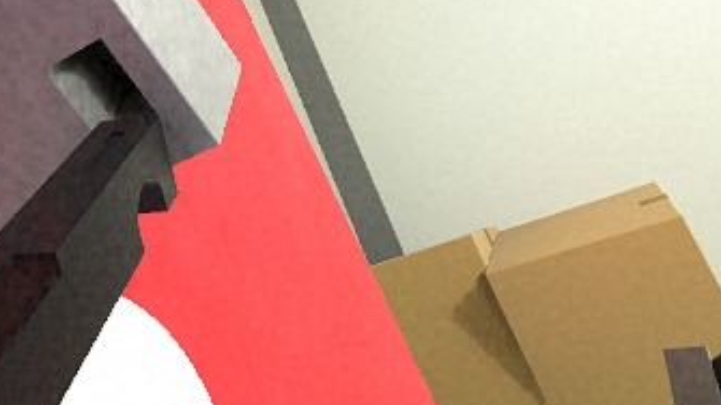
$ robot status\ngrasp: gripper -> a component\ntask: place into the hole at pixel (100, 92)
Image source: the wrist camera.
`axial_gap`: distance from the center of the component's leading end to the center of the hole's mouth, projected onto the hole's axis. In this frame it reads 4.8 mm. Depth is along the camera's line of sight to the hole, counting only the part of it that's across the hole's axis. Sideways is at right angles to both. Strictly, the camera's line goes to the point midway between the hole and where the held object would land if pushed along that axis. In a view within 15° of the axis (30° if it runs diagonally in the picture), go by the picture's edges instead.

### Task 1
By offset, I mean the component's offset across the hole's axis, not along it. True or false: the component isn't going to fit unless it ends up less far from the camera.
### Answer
True
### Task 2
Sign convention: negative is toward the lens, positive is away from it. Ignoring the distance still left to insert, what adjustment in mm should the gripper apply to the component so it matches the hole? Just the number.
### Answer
-13.0
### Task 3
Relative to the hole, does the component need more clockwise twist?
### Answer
No.
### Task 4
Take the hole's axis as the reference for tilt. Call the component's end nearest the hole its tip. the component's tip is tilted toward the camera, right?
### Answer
no
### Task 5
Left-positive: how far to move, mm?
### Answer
21.5 mm
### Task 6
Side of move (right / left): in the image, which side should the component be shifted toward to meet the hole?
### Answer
Left
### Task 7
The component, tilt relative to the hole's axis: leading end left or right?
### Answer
right
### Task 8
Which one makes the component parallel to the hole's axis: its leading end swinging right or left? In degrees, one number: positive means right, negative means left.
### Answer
-7.1
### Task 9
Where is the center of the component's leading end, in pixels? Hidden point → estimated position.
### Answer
(139, 157)
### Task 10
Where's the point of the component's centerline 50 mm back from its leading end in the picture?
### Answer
(80, 239)
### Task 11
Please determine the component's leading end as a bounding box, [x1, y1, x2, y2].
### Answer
[100, 115, 178, 196]
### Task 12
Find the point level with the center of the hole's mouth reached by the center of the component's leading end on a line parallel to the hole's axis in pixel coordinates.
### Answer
(143, 149)
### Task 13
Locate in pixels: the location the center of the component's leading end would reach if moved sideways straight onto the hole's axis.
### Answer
(96, 100)
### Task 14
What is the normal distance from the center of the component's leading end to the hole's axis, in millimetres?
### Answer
25.1 mm
